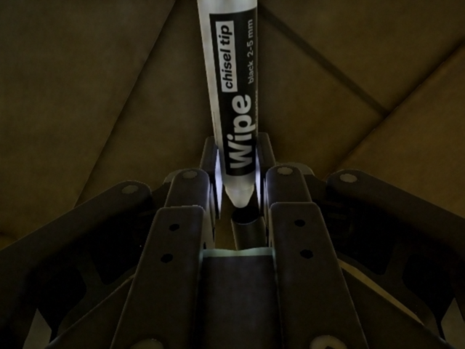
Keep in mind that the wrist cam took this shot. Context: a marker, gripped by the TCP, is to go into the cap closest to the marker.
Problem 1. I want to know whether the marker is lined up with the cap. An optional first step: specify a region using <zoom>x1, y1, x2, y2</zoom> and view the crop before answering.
<zoom>180, 110, 330, 260</zoom>
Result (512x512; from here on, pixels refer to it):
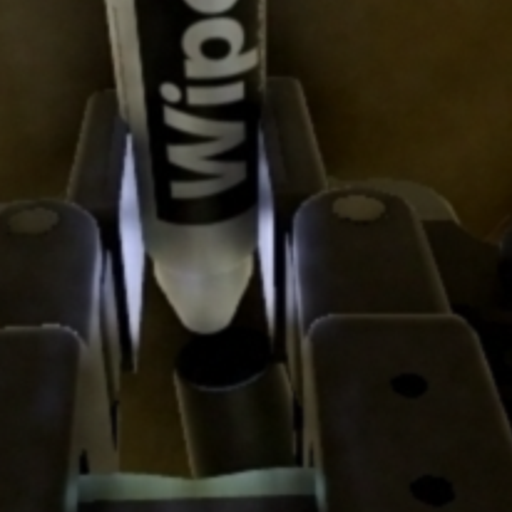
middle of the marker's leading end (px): (206, 313)
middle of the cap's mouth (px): (224, 355)
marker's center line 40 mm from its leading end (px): (192, 98)
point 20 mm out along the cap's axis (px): (199, 248)
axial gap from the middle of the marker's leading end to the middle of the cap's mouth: 5.0 mm
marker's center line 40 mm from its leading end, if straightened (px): (148, 78)
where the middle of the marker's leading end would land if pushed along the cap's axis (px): (212, 339)

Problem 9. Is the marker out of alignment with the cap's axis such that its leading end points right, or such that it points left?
left

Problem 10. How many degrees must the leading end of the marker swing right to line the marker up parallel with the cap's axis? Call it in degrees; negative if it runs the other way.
7

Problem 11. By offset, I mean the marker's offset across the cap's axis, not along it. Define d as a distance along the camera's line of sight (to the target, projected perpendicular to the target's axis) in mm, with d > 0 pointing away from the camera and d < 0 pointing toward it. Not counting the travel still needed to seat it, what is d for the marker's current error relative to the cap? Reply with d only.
4.7

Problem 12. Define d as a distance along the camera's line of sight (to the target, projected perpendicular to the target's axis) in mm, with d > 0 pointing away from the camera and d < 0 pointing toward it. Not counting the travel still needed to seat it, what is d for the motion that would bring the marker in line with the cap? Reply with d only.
-4.7

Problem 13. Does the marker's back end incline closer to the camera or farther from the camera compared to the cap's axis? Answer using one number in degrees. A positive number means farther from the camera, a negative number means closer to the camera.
-11

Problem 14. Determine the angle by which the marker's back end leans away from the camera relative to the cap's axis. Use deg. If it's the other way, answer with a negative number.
-11

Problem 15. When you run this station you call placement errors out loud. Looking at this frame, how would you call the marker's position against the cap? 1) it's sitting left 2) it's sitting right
1
